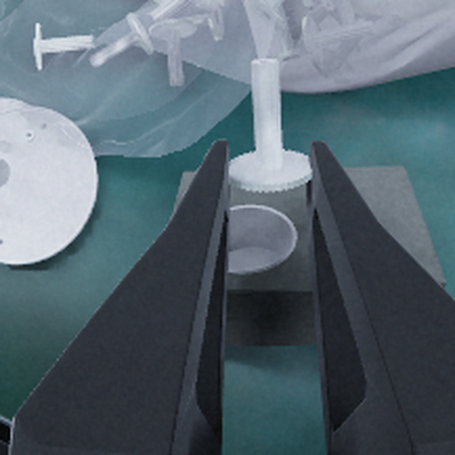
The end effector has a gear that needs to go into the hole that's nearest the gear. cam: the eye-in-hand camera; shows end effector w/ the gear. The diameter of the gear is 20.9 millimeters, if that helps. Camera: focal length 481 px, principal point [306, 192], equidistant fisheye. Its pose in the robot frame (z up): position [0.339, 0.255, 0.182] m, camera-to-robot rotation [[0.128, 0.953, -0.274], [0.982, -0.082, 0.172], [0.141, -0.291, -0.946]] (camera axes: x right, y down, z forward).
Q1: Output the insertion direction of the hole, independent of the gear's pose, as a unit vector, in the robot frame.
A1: [0.58, 0.03, -0.81]
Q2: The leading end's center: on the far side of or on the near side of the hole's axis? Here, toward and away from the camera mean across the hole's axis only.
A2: near side
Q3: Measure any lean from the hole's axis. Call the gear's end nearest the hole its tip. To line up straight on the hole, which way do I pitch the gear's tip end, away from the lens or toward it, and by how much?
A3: Away from the lens, 11°
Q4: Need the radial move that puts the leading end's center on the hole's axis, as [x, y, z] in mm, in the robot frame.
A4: [-5.1, -6.6, -3.9]
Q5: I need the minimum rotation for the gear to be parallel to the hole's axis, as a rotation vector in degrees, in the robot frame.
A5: [0, 11, 1]
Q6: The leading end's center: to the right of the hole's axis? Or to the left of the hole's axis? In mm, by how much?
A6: 7.0 mm right
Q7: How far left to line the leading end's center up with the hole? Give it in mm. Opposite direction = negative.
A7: +7.0
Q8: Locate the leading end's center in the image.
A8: [270, 177]
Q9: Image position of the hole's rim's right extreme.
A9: [292, 233]
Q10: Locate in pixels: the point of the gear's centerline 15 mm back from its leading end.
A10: [267, 116]
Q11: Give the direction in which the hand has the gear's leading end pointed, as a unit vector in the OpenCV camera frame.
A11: [0.02, 0.89, 0.45]
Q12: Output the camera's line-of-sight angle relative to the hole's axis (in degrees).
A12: 47
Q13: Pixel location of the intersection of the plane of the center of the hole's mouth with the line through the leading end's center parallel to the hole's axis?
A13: [273, 250]
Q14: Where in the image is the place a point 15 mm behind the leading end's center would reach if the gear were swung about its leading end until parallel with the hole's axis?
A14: [268, 121]
